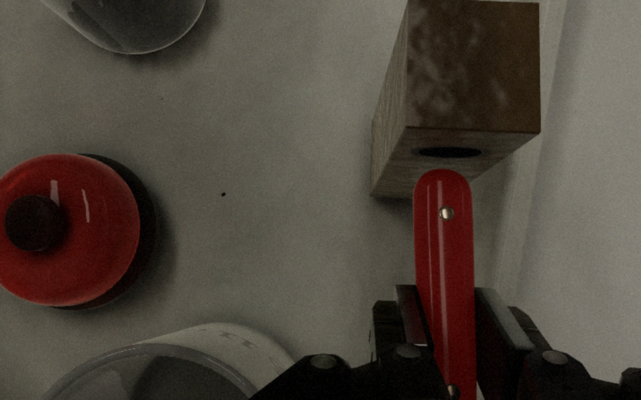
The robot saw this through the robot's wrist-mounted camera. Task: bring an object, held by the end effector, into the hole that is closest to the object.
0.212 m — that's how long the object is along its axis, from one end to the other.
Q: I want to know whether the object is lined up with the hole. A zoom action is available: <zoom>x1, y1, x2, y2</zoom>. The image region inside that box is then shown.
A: <zoom>290, 110, 580, 400</zoom>
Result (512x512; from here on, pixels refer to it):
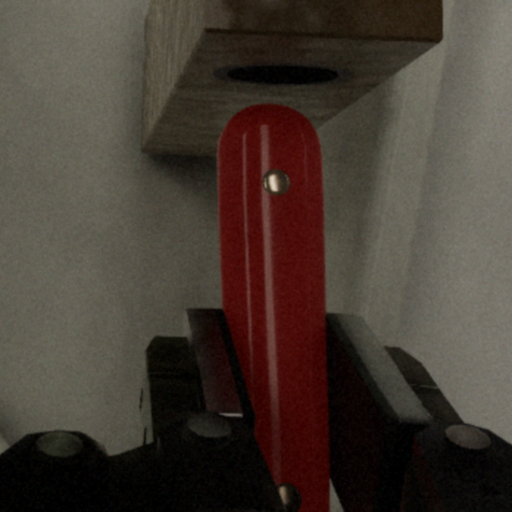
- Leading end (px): (267, 105)
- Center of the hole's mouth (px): (282, 75)
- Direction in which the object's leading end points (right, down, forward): [0.04, -0.95, 0.31]
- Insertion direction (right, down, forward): [0.05, -0.99, 0.15]
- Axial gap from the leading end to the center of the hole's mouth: 0.0046 m
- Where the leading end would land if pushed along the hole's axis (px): (267, 79)

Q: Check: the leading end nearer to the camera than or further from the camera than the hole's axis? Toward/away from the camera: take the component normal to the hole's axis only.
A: Further

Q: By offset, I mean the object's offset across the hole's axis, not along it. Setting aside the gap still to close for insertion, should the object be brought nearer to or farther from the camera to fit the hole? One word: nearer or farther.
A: nearer

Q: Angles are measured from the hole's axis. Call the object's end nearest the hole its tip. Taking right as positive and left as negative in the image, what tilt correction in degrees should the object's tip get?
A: 2°

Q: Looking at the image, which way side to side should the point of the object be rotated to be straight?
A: Right

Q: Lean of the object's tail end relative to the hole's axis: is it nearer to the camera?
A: Yes

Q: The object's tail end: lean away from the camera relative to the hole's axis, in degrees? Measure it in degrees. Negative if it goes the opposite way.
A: -9
